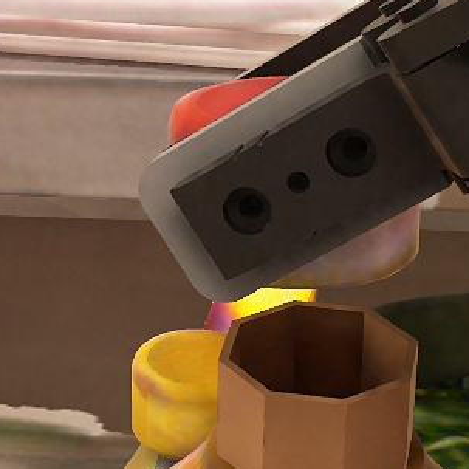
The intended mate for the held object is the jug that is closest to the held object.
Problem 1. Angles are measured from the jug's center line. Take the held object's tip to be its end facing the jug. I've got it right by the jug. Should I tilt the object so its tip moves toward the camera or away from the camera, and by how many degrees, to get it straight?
Tip away from the camera, 10°
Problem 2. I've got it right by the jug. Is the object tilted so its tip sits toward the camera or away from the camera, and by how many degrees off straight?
Tip toward the camera, 10°
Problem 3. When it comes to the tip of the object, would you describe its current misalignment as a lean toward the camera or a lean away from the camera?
Toward
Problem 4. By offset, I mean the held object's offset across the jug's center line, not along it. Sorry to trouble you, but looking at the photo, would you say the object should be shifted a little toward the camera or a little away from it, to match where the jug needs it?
away
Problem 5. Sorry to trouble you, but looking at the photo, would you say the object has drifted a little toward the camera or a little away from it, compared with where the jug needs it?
toward
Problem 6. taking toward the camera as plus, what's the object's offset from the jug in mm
+3.0 mm
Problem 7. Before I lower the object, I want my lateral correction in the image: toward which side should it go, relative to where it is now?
The right.
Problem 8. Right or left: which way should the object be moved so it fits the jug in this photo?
right
